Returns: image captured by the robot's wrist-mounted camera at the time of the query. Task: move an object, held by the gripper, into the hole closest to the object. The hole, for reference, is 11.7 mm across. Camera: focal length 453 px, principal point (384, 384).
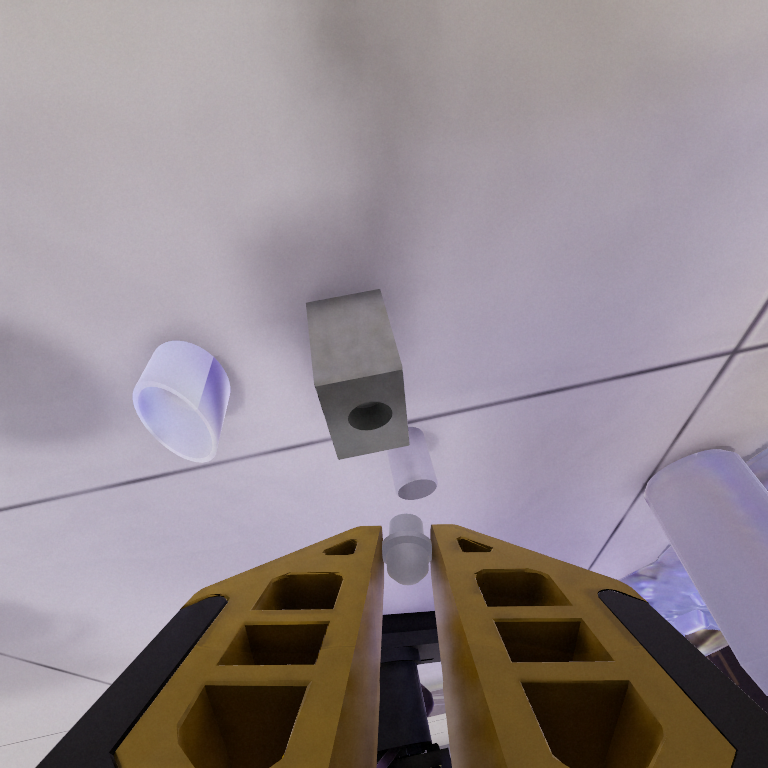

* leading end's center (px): (406, 525)
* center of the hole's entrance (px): (370, 416)
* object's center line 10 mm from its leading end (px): (407, 565)
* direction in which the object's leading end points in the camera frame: [0.01, -0.53, 0.85]
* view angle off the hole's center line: 52.3°
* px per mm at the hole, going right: 3.8
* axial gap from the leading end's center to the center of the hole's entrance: 30.7 mm
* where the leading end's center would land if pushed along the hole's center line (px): (381, 415)
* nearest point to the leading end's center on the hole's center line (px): (392, 527)
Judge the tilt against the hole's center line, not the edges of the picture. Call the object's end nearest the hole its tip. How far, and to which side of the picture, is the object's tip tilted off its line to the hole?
8.5° to the right
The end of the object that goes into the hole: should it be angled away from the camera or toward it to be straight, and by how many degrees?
Toward the camera, 16.9°
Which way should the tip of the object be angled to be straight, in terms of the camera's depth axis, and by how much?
Toward the camera, 16.9°
